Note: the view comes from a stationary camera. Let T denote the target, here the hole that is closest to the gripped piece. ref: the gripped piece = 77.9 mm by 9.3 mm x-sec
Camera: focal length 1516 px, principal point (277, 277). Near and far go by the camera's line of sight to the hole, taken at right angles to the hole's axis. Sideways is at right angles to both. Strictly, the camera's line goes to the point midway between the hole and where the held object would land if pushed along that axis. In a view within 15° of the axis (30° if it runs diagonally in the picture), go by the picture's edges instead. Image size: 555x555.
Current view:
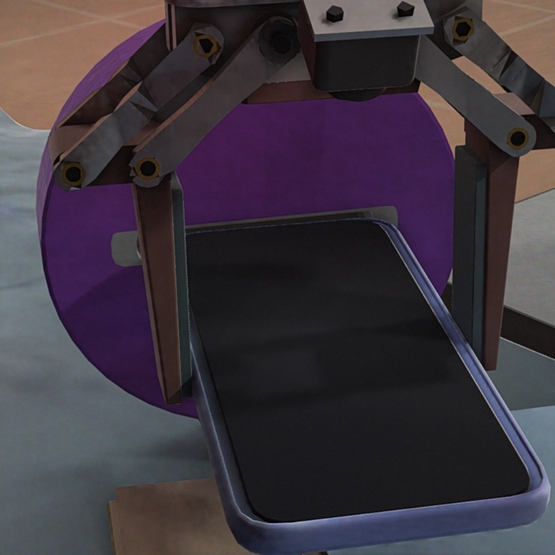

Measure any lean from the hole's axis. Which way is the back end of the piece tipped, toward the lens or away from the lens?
Away from the lens
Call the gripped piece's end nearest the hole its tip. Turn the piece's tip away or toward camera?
away
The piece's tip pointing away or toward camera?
toward
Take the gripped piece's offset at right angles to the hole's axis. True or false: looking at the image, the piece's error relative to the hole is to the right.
True
